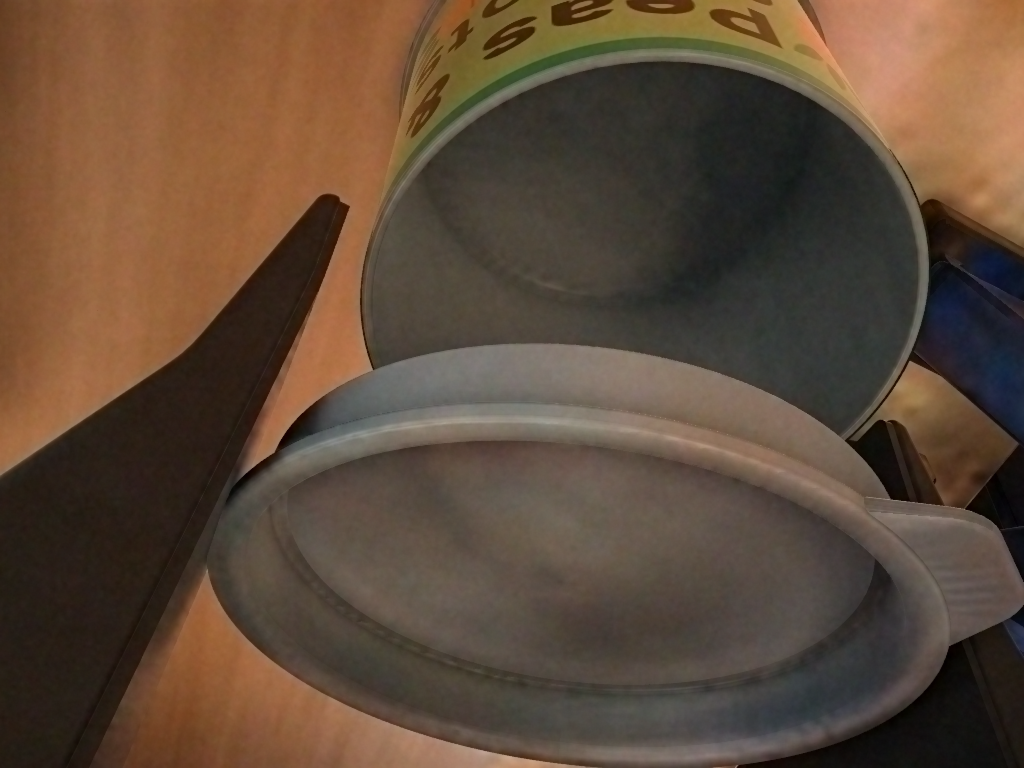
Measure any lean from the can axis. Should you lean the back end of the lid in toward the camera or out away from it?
toward

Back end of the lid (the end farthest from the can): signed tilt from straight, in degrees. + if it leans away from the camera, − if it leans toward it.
11°

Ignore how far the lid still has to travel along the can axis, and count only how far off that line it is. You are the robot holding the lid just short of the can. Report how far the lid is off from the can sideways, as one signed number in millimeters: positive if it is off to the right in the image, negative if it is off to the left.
-9.0 mm

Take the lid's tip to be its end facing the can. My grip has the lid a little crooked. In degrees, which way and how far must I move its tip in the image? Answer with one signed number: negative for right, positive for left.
8°

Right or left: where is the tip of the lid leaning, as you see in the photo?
right

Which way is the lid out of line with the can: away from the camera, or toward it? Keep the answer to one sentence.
It is out of line away from the camera.
